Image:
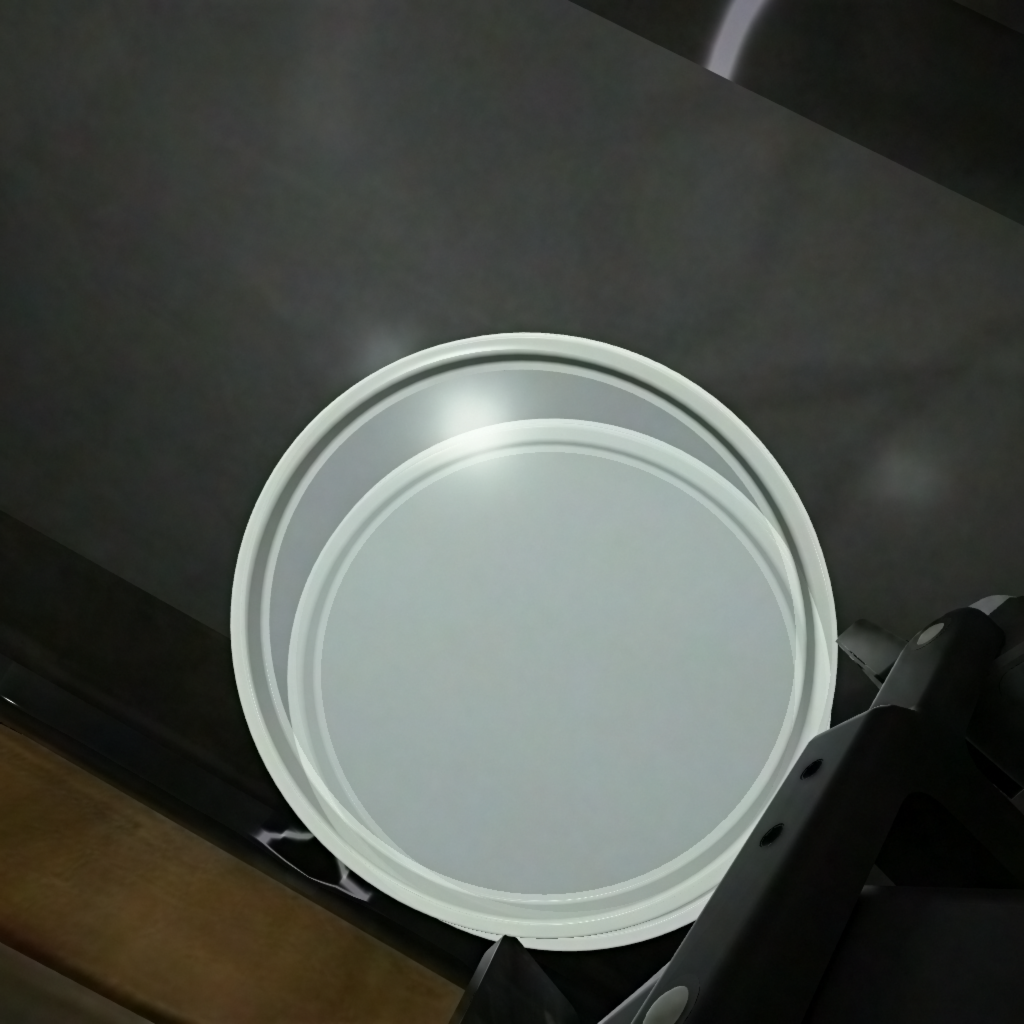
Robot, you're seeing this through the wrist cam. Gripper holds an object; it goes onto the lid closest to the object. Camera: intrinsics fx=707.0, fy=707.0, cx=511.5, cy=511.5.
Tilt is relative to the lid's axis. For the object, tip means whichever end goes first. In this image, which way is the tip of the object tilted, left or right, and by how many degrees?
Right, 4 degrees

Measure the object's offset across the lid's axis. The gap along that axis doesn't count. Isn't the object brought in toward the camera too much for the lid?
Yes

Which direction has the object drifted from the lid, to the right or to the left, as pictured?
It has drifted to the left.

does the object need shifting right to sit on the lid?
yes
